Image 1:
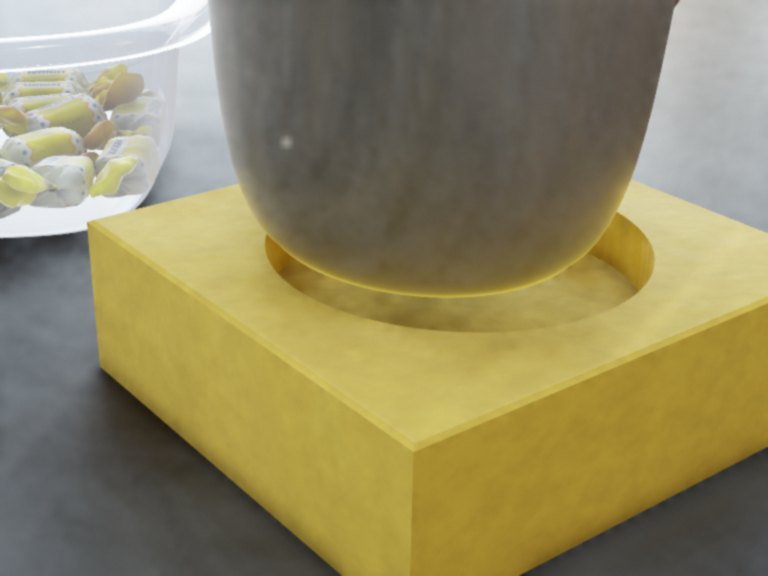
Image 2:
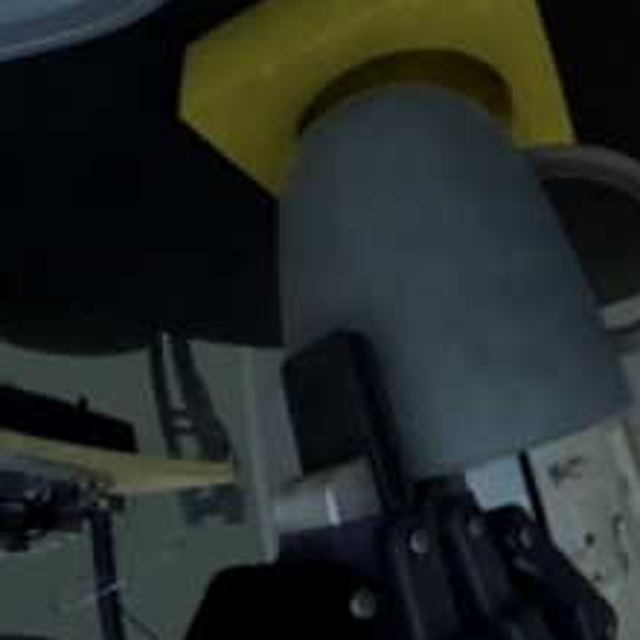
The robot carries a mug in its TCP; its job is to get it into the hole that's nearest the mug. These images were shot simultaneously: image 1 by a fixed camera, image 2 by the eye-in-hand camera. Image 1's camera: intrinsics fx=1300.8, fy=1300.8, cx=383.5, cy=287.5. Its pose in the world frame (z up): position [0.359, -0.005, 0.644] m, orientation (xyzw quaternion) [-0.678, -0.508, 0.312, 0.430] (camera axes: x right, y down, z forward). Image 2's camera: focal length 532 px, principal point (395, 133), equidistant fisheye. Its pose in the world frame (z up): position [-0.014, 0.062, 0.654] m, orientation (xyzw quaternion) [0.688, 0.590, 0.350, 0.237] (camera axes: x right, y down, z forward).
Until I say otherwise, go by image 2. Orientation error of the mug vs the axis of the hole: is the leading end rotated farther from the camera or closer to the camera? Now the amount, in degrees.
3° closer
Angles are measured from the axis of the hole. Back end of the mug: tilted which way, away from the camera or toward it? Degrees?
Away from the camera, 3°
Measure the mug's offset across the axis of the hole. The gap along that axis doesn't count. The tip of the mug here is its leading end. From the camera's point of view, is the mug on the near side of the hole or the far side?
The near side.
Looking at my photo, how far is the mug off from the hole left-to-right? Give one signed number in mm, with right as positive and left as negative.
-6.8 mm
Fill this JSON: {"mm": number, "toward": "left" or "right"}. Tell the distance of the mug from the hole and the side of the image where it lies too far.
{"mm": 6.8, "toward": "left"}
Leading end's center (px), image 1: (425, 223)
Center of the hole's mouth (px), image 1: (458, 241)
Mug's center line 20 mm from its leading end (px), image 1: (431, 132)
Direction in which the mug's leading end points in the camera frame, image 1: [-0.05, 0.88, 0.48]
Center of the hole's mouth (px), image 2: (407, 136)
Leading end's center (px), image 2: (390, 148)
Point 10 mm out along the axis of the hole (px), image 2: (414, 158)
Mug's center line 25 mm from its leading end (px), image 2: (407, 210)
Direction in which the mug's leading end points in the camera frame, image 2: [-0.22, -0.77, 0.60]
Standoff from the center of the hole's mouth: 4.4 mm
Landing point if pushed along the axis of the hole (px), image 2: (388, 139)
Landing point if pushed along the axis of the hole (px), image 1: (424, 243)
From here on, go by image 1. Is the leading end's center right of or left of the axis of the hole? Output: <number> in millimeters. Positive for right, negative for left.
-6.9
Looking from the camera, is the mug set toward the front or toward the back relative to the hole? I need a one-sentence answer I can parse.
It is set toward the front.
